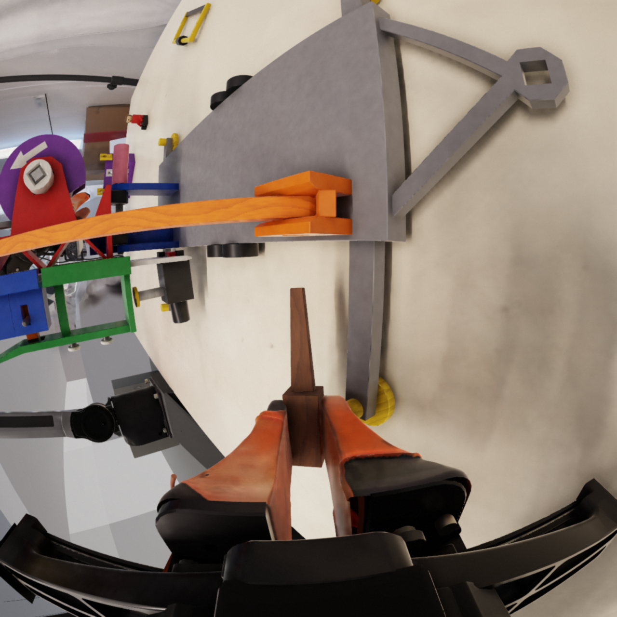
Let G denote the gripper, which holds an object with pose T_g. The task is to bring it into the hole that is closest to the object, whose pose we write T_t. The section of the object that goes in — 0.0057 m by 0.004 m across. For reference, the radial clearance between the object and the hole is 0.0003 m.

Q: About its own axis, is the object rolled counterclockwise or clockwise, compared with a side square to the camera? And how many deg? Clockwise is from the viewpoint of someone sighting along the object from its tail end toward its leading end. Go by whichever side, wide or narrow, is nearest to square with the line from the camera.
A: Can't tell exactly from this view: somewhere between 1° counterclockwise and 32° counterclockwise. A closer look or another angle would help.
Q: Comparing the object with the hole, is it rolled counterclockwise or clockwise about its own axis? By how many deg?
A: Hard to tell from this view: somewhere between 11° clockwise and 20° counterclockwise. A closer look or another angle would help.
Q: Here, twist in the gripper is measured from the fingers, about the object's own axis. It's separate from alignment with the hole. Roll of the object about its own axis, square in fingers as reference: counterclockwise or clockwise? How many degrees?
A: Hard to tell from this view: probably between 2° counterclockwise and 34° counterclockwise. A closer look or another angle would help.
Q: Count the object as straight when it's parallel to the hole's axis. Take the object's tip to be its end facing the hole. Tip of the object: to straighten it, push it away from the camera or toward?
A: Toward
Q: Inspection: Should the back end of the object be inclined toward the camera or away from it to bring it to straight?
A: The back end should be inclined 10° away from the camera.
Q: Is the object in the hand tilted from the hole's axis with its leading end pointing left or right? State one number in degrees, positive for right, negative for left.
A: -1
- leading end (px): (297, 287)
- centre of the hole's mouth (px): (295, 235)
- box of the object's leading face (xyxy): [289, 287, 305, 288]
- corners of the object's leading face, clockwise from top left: (289, 288), (302, 287), (305, 287), (292, 288)
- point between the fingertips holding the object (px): (304, 416)
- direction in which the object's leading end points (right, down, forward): [-0.05, -1.00, -0.04]
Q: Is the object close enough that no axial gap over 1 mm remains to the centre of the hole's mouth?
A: no
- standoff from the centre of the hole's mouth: 19.9 mm
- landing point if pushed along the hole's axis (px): (295, 235)
